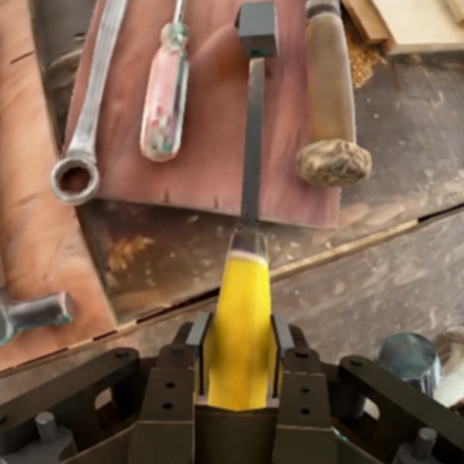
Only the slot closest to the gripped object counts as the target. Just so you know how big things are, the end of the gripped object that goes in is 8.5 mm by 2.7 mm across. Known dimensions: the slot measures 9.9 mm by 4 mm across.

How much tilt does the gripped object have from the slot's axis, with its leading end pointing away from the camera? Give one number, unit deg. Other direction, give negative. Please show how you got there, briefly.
If it were straight, the gripped object would be seen about 43° from end-on
It's seen about 44° from end-on
Its tail end leans 44 - 43 = 1° away from the camera, so its leading end points towards the camera
So: -1
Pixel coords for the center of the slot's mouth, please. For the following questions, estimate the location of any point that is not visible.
(257, 52)
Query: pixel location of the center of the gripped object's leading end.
(257, 58)
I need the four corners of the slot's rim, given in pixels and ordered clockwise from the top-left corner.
(249, 50), (265, 49), (266, 54), (250, 55)
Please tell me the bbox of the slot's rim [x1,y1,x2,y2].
[249, 49, 266, 55]
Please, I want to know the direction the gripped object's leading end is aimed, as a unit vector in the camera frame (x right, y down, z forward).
[0.07, -0.99, 0.12]
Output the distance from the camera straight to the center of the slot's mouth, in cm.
22.4 cm
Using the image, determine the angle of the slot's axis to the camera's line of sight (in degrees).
42
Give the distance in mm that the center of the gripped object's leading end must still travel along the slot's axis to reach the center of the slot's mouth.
4.3 mm
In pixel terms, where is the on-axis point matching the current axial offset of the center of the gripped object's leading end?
(257, 56)
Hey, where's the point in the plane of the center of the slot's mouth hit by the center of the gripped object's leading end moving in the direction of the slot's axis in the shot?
(257, 54)
